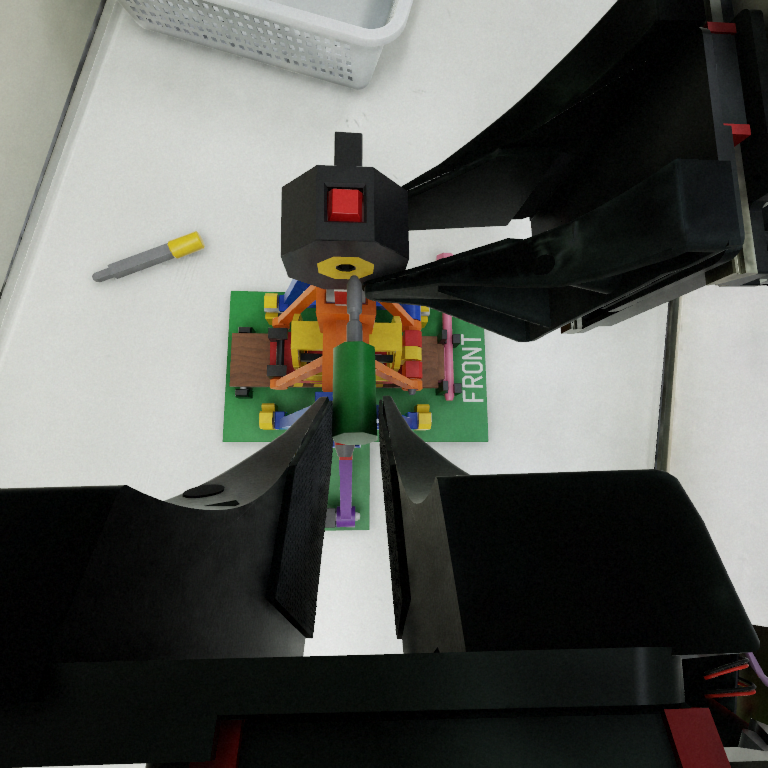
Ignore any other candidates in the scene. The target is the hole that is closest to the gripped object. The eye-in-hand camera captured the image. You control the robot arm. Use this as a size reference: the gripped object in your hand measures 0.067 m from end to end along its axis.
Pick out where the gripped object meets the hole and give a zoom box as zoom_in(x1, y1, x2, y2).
zoom_in(310, 240, 430, 360)
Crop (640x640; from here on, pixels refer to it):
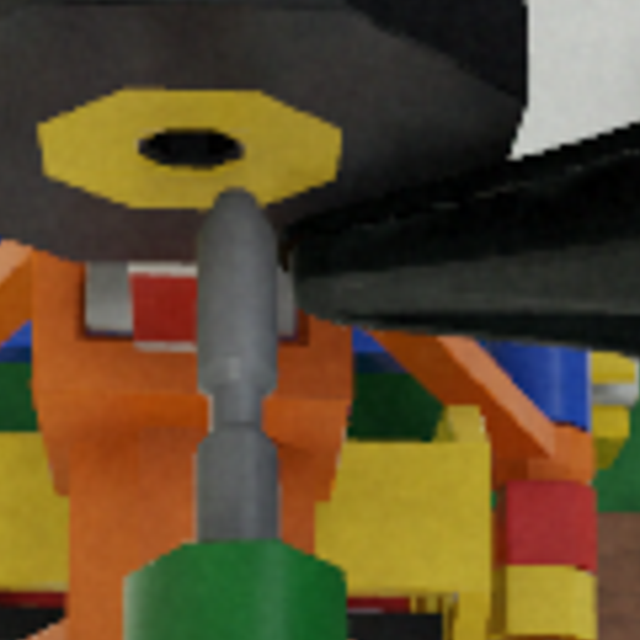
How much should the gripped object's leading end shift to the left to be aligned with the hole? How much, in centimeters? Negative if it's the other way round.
0.33
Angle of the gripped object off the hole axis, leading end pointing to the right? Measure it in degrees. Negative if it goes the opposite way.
1
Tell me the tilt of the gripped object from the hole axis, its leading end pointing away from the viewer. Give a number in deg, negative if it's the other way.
16
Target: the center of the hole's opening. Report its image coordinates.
[191, 151]
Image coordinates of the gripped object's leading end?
[236, 197]
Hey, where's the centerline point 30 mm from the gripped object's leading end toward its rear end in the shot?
[237, 549]
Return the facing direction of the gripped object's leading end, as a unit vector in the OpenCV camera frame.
[-0.03, -0.92, 0.40]
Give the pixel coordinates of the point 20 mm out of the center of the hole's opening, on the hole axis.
[194, 412]
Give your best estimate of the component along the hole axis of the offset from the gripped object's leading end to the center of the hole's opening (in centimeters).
0.29 cm
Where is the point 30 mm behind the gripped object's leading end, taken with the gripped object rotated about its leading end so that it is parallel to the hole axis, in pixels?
[242, 589]
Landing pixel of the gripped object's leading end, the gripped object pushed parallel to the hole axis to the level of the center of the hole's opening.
[235, 159]
